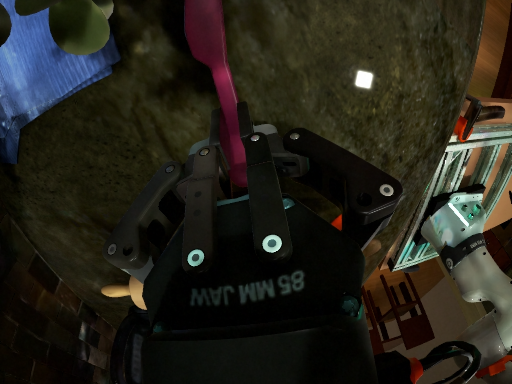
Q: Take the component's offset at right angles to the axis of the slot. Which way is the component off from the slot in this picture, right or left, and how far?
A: Right, 9.8 mm

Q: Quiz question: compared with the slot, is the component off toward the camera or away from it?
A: Away from it

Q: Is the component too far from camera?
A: Yes
